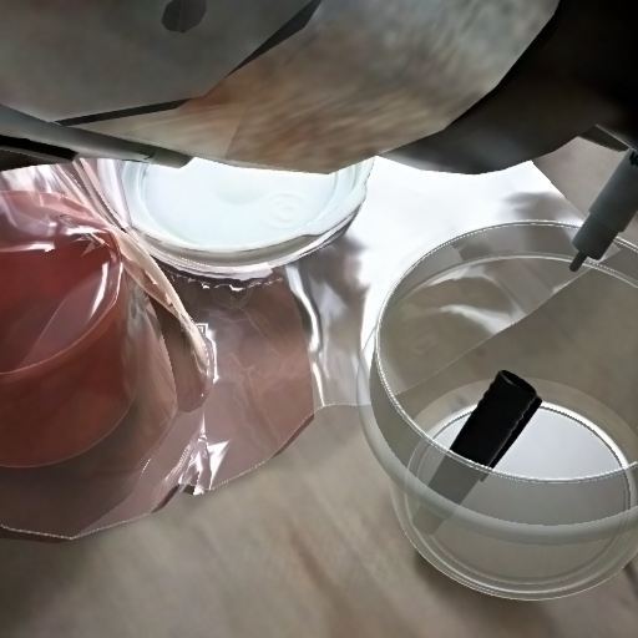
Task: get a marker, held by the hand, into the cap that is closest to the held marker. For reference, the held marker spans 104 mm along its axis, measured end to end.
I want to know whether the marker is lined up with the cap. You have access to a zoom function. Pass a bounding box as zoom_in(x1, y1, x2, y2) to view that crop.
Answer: zoom_in(288, 100, 638, 450)
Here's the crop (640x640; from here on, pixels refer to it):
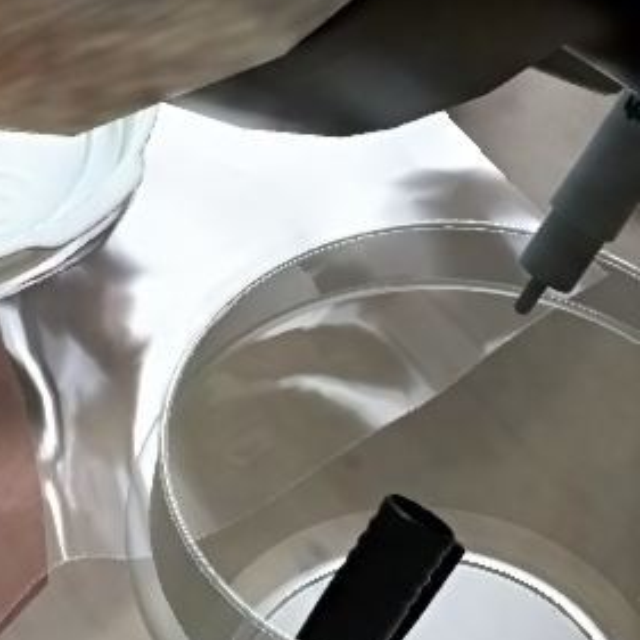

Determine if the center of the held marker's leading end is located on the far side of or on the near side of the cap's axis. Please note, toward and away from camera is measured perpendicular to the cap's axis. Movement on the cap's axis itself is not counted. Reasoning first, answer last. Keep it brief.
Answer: Leading end at [518, 313], cap at [422, 515]
Gap along the axis ≈ 34.2 mm
Pushed straight in, it lands at [392, 504]
Its miss has a component of 6.8 px to the near side
Scale that way ≈ 1.42 px/mm
Offset = 6.8 / 1.42 = 4.8 mm
Answer: Near side

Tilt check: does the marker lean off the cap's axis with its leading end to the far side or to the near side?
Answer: Far side

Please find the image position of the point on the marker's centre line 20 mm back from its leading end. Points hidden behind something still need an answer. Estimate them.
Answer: [594, 202]

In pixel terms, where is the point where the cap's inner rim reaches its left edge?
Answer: [391, 495]

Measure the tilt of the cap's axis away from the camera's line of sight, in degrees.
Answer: 78 degrees

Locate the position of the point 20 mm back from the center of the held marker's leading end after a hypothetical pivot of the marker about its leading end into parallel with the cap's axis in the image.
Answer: [594, 197]

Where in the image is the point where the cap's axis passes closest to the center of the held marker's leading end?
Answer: [547, 327]
